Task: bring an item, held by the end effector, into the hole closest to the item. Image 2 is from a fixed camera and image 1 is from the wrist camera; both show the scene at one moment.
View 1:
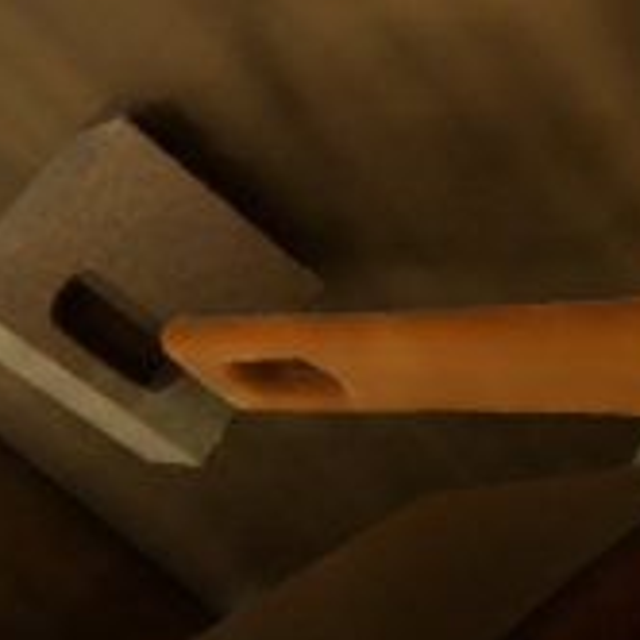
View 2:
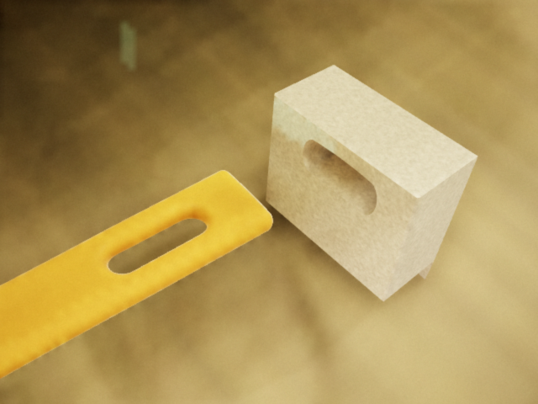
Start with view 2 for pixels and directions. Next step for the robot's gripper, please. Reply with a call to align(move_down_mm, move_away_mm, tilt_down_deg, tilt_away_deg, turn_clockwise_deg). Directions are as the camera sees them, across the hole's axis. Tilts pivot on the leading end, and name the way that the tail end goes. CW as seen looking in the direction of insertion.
align(7.7, -1.9, 2, -3, 0)

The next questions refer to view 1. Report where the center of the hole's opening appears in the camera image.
(122, 333)

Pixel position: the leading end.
(207, 365)

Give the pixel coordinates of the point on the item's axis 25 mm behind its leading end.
(285, 366)

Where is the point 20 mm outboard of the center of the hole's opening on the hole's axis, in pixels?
(168, 329)

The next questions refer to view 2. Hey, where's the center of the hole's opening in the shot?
(338, 175)

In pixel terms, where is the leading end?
(250, 195)

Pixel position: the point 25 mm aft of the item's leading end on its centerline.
(167, 238)

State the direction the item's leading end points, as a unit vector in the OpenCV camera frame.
[0.79, -0.42, 0.45]

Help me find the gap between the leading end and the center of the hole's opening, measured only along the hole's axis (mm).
26

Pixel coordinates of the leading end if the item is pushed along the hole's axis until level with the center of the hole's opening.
(321, 154)

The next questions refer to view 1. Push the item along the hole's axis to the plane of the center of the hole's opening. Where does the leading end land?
(144, 367)
